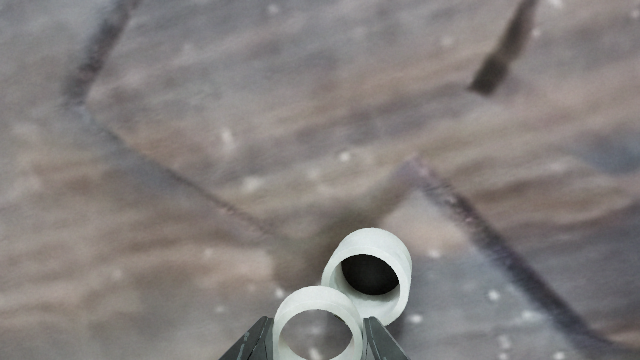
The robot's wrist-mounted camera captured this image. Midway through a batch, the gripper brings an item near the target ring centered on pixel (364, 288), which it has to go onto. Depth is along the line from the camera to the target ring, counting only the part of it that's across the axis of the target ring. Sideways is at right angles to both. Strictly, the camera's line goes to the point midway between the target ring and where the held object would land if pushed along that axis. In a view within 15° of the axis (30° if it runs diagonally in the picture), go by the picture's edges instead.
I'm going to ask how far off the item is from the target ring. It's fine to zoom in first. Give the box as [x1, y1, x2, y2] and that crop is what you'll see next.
[170, 90, 440, 360]
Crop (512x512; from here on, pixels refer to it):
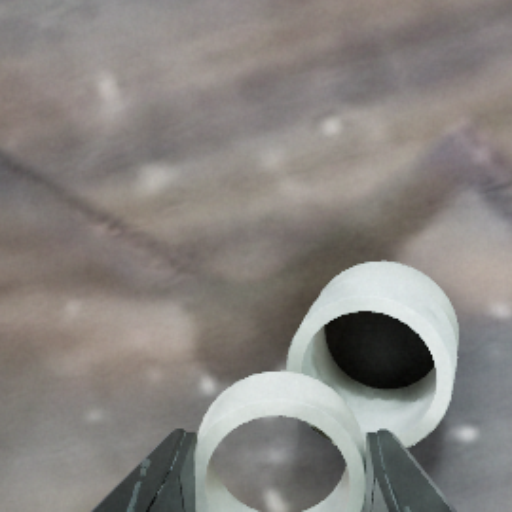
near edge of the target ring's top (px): (399, 302)

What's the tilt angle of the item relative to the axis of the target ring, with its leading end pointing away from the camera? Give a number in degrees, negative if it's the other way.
+6

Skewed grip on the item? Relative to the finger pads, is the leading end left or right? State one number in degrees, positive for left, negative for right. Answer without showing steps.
0
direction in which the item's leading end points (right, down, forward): [0.03, -0.16, 0.99]
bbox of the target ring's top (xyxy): [286, 295, 453, 455]

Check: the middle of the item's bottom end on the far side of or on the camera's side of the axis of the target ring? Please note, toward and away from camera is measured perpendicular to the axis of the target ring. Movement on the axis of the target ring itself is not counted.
far side
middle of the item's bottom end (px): (280, 450)

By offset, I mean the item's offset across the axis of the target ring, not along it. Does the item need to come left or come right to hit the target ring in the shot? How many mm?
Right, 6.6 mm

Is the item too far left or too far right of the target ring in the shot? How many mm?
Left, 6.6 mm
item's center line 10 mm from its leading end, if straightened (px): (263, 486)
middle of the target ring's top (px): (368, 376)

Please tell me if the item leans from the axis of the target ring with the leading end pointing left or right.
left

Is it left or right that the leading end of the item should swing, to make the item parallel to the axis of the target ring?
right
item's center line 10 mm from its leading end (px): (277, 483)
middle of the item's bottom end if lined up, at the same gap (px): (365, 385)
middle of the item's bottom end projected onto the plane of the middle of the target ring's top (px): (285, 440)
